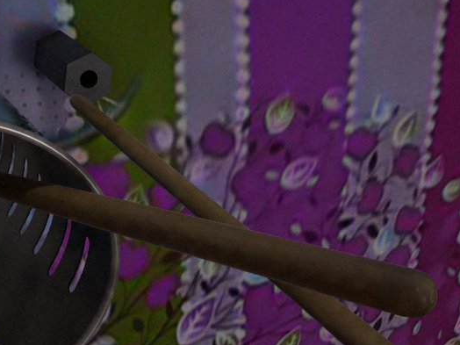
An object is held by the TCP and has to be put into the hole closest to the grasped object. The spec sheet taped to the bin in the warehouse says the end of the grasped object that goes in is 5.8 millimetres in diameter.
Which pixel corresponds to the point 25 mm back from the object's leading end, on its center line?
(108, 127)
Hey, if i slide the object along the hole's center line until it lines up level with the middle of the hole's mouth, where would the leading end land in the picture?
(59, 87)
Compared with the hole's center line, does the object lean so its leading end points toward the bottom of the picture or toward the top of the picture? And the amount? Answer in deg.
6° up
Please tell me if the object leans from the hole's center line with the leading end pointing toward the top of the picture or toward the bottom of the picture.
Up
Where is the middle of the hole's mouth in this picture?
(88, 79)
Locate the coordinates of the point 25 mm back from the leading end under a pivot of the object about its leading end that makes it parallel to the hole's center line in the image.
(99, 121)
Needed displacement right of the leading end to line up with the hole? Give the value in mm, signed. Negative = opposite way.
10.9
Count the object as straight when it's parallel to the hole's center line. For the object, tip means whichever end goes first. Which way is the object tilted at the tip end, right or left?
Left
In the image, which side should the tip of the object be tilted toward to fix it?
Right
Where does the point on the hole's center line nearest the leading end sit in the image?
(103, 90)
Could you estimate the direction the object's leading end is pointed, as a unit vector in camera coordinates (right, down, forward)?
[-0.58, -0.43, 0.70]
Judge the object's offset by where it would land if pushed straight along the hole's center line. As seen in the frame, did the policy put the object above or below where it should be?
Below
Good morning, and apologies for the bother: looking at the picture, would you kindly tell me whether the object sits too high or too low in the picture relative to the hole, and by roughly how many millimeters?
Too low, by 1.2 mm
